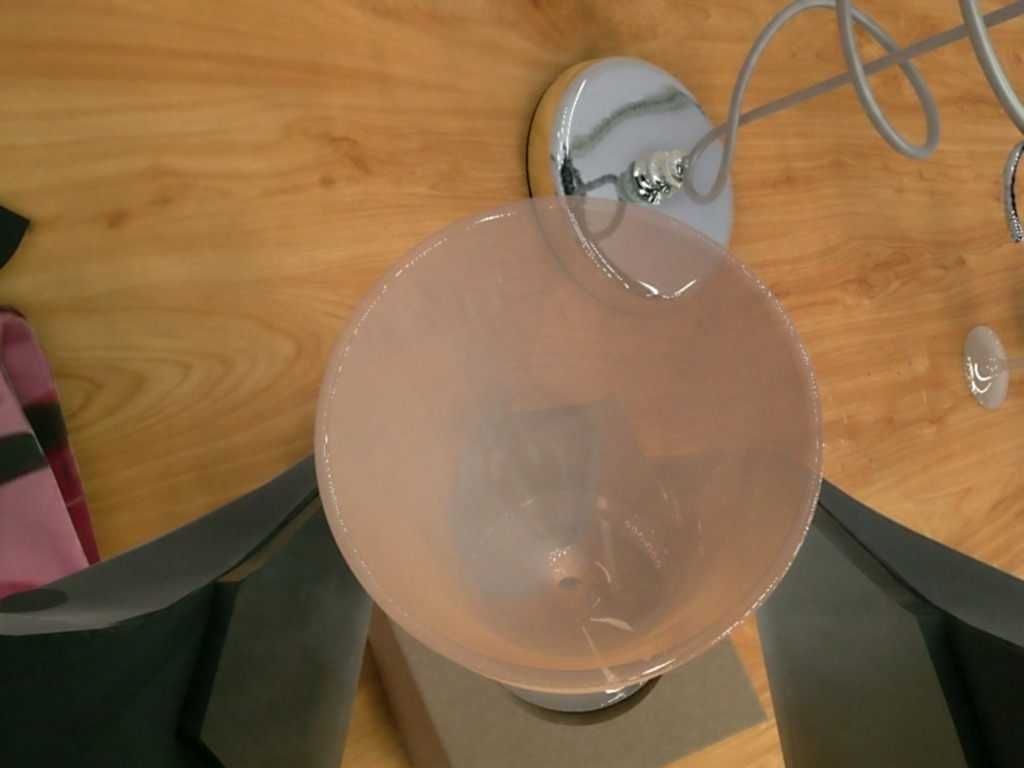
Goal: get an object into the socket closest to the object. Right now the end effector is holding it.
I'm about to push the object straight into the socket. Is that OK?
Not yet. Tilt the object's tail end 13.0° toward the bottom of the picture, pivoting on its leading end. Shift the object 1 mm to the right and 14 mm toward the bottom of the picture. Then guide it straight in.

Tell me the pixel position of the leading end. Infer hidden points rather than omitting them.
[571, 596]

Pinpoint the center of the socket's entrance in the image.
[574, 623]

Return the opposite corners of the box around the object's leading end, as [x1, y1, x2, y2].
[464, 491, 679, 710]

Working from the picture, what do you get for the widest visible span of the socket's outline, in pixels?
204

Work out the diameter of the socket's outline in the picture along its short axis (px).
198

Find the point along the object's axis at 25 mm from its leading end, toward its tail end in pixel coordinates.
[570, 589]

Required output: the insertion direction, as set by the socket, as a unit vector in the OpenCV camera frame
[0.06, 0.09, 0.99]

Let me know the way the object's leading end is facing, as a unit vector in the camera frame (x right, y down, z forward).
[0.07, 0.31, 0.95]

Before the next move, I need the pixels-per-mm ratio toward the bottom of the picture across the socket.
2.9

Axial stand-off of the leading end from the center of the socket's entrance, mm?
Unclear from nearly end-on: roughly 0 to 34 mm. A look from the side would help.

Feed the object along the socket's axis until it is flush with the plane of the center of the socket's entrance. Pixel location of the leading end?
[570, 584]

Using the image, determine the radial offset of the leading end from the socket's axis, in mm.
14

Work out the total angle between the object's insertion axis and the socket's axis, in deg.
13.0
